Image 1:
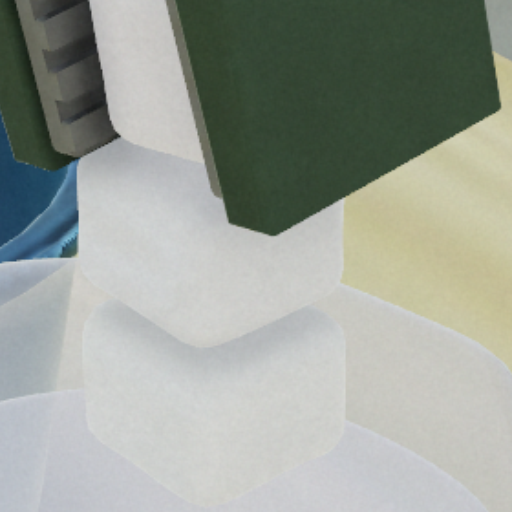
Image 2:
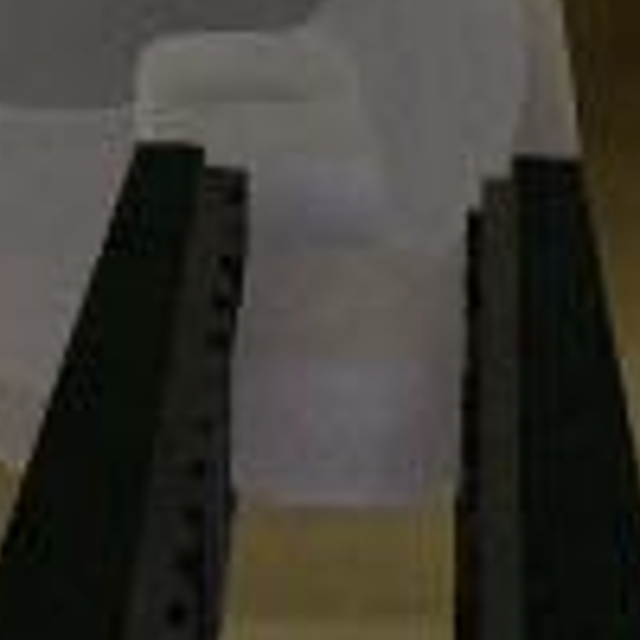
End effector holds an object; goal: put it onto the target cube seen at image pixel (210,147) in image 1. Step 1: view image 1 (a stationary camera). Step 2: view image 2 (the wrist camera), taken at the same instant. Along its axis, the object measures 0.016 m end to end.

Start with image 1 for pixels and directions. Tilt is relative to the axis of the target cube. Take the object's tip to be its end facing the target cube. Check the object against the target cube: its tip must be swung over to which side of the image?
Left
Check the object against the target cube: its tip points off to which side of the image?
Right
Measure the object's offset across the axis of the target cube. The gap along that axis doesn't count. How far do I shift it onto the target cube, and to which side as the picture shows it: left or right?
1.6 mm to the left
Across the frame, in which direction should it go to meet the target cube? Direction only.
left
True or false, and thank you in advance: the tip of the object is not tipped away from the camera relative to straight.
True
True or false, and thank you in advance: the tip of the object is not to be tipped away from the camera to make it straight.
False
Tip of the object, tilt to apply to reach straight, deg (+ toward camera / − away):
-8.0°
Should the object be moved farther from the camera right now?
Yes
